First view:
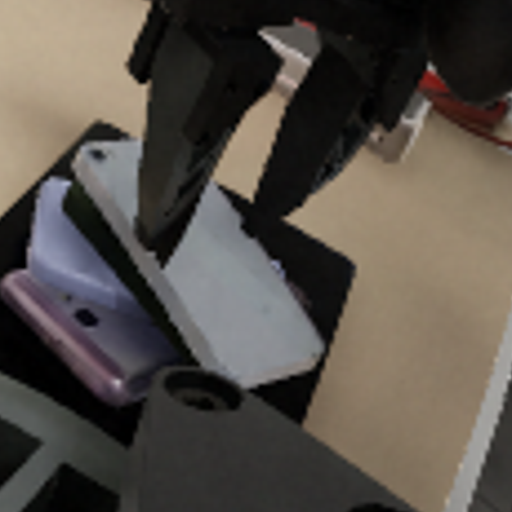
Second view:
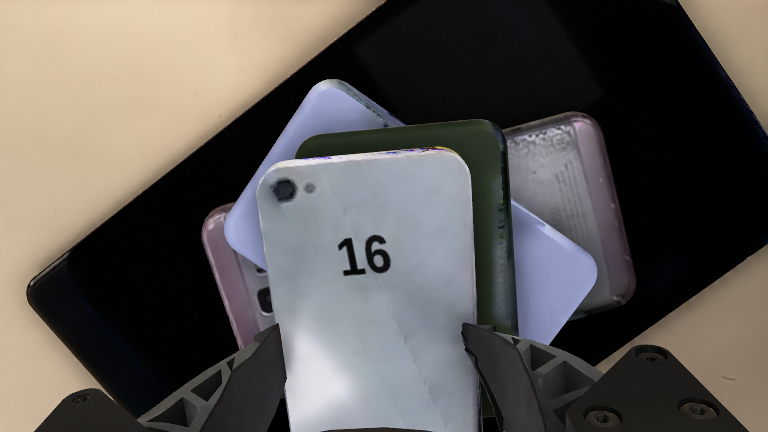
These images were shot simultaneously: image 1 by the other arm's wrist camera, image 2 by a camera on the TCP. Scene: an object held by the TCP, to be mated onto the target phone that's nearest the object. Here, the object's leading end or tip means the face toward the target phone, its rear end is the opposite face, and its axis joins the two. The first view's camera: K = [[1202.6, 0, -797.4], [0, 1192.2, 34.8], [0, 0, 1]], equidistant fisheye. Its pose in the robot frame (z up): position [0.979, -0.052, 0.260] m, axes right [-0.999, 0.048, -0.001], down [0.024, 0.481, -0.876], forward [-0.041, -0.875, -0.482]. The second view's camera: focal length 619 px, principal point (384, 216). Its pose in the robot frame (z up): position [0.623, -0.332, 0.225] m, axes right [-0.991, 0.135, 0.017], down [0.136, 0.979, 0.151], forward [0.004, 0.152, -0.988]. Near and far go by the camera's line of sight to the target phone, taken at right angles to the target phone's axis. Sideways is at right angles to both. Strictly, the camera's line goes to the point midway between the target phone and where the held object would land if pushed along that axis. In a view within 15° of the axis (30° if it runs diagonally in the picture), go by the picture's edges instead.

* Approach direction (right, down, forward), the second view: [-0.02, -0.15, 0.99]
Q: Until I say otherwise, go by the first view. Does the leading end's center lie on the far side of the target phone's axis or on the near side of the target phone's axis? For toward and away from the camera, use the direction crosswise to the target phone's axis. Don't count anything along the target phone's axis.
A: Near side
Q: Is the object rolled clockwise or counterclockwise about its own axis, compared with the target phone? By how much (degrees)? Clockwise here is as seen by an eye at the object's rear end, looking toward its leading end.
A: 0.3° clockwise
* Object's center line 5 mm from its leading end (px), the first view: (201, 250)
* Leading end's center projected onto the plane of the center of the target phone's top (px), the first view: (186, 276)
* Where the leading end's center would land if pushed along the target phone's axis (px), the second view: (378, 326)
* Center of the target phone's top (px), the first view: (187, 250)
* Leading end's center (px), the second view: (378, 334)
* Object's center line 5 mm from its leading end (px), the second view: (378, 341)
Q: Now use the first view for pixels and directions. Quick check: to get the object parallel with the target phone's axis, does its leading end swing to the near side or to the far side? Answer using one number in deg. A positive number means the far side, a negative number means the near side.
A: -4.6
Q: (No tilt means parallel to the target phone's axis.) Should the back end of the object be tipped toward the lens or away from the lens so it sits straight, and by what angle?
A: Away from the lens, 4.6°
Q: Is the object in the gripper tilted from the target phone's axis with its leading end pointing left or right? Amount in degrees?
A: 5.4° left
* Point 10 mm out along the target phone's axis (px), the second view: (414, 291)
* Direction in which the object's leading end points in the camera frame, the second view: [-0.02, -0.27, 0.96]
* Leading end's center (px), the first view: (194, 260)
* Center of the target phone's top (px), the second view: (412, 282)
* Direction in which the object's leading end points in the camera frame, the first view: [0.01, 0.81, 0.59]
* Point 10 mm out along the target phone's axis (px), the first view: (198, 228)
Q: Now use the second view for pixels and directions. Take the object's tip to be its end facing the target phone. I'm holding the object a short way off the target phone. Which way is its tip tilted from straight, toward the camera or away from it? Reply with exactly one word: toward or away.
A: toward
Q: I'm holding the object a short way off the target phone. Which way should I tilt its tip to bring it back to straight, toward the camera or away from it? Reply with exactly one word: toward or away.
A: away
